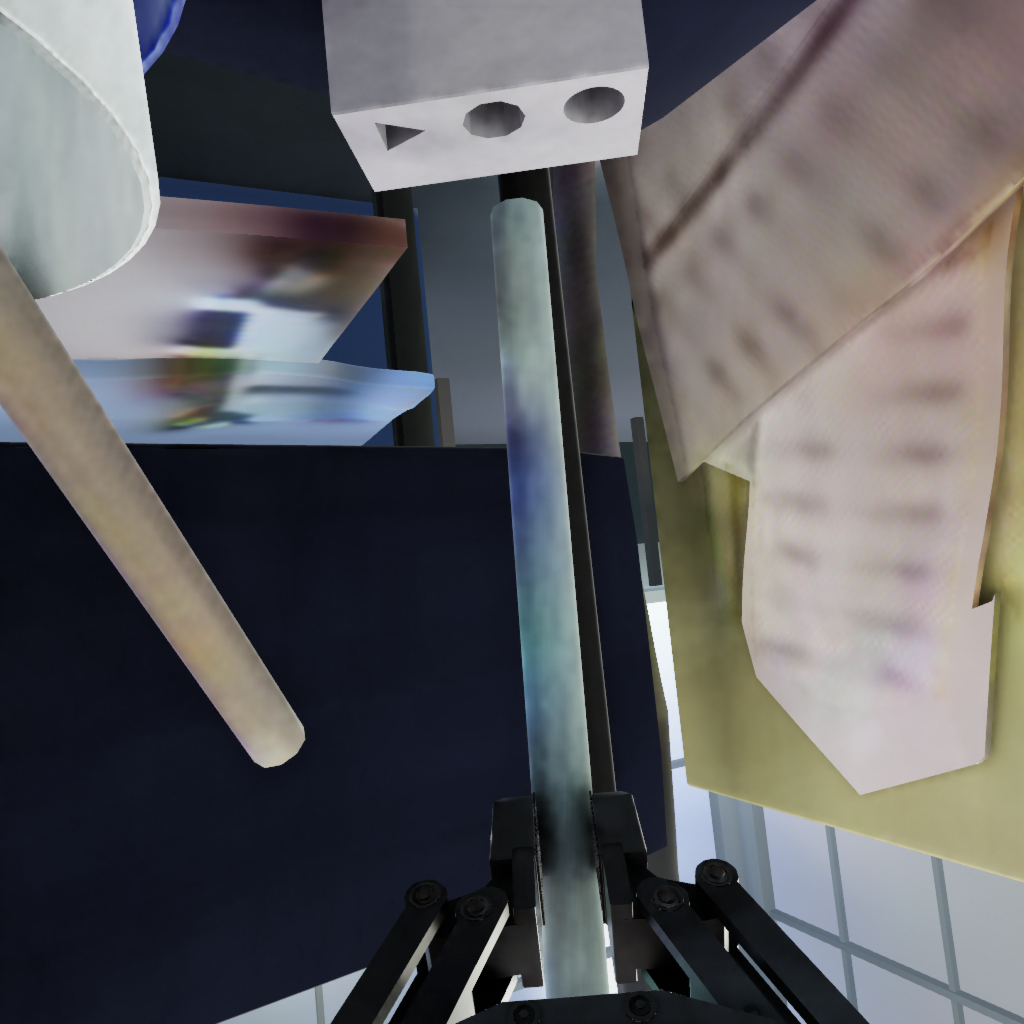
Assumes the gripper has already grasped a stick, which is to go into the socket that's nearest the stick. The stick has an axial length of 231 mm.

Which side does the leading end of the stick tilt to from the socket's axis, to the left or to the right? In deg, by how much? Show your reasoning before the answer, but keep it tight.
Leading end at [516, 212]
50 mm back along its center line: [531, 408]
If it were straight, that would be at [537, 413]
The difference has a component of 5.1 px to the left
At about 4.24 px/mm, that's 5.1 / 4.24 = 1.2 mm
Its back end leans asin(1.2 / 50) = 1° that way, so its leading end points to the right
So: 1° right
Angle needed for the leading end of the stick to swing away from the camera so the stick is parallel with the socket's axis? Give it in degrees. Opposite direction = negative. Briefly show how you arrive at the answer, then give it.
If it were straight, the stick would be seen about 65° from end-on
It's seen about 59° from end-on
Its back end leans 65 - 59 = 6° nearer to the camera, so its leading end points further from the camera
So: -6
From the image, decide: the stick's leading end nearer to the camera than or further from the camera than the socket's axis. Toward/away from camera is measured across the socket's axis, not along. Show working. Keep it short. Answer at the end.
Leading end at [516, 212], socket at [493, 120]
Gap along the axis ≈ 21.4 mm
Pushed straight in, it lands at [507, 129]
Its miss has a component of 10.6 px further from the camera
Scale that way ≈ 2.31 px/mm
Offset = 10.6 / 2.31 = 4.6 mm
So: further
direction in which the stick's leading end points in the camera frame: [-0.07, -0.98, 0.18]
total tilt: 6°
